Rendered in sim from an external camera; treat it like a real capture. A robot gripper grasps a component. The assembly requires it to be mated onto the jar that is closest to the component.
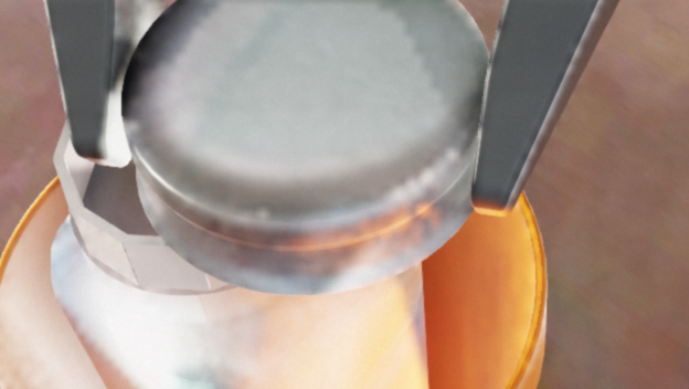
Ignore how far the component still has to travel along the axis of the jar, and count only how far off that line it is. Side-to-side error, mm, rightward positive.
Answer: 13.6 mm
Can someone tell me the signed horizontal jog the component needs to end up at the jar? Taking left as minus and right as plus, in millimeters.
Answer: -13.6 mm
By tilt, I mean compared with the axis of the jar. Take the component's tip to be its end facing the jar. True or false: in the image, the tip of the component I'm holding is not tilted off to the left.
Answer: False
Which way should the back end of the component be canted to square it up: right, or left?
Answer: It should be canted left.
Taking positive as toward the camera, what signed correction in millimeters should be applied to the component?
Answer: -12.2 mm
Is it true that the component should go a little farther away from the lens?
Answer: Yes
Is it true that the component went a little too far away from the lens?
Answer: No
